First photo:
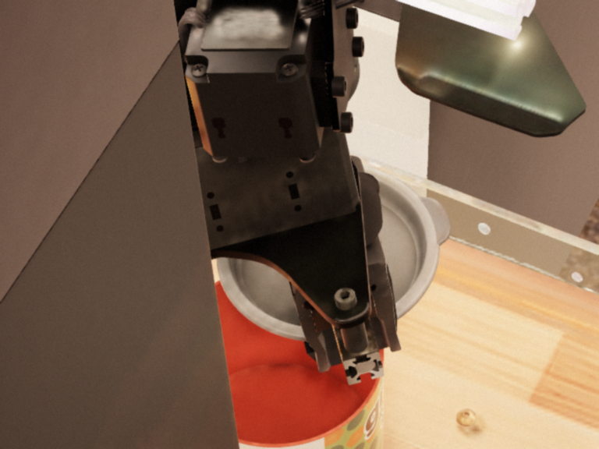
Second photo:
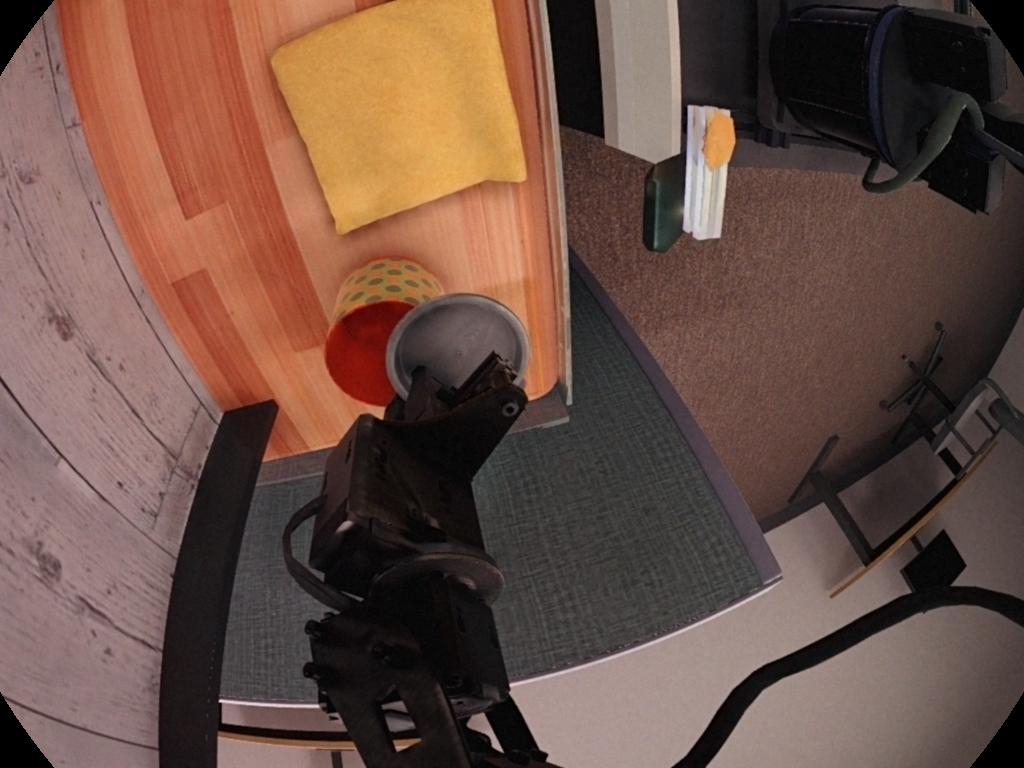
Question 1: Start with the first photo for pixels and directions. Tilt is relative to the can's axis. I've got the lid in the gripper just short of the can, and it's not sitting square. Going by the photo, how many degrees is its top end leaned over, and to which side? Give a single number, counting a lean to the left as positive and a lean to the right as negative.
4°

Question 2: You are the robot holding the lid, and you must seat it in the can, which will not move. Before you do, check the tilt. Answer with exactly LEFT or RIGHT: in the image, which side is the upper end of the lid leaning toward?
LEFT

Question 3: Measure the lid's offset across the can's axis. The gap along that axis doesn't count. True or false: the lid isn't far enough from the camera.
False

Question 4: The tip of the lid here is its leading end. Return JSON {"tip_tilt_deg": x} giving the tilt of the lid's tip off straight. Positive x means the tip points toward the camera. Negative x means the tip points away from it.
{"tip_tilt_deg": 2}

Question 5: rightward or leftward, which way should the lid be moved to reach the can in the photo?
leftward
